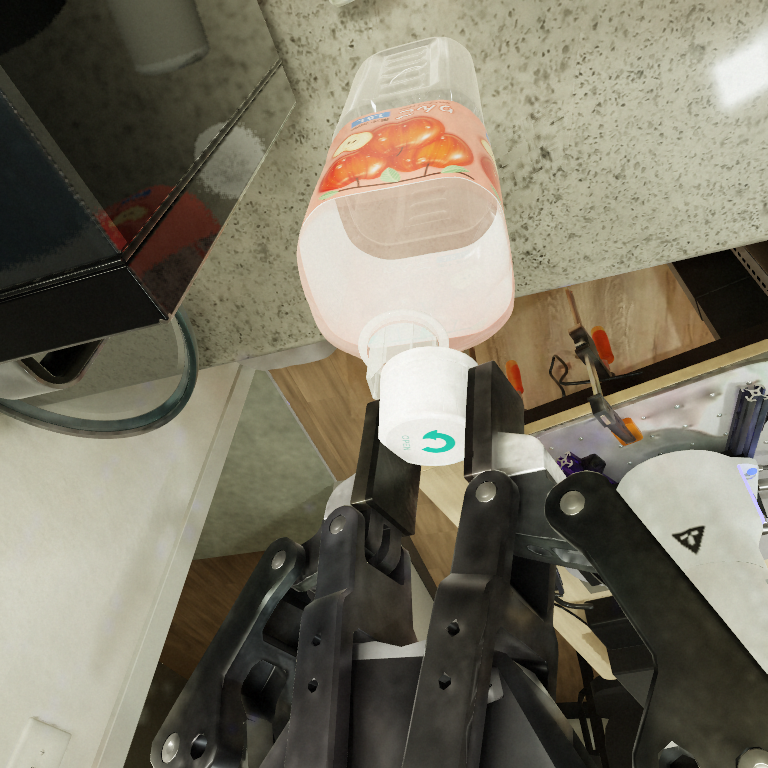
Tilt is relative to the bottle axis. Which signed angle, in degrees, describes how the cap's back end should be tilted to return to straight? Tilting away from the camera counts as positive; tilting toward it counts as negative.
-10°

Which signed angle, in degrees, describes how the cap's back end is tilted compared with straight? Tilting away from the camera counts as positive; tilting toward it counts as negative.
+10°

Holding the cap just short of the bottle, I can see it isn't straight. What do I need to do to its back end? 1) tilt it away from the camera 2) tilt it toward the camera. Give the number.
2

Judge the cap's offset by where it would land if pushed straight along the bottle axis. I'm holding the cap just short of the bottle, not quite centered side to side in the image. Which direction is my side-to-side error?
Rightward.

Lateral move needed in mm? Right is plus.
-8.4 mm

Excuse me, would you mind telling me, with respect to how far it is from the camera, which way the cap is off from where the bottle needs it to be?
Too near the camera

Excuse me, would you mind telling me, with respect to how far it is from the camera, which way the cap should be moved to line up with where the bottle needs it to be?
Farther from the camera

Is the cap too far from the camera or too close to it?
Too close to the camera, by 10.7 mm.
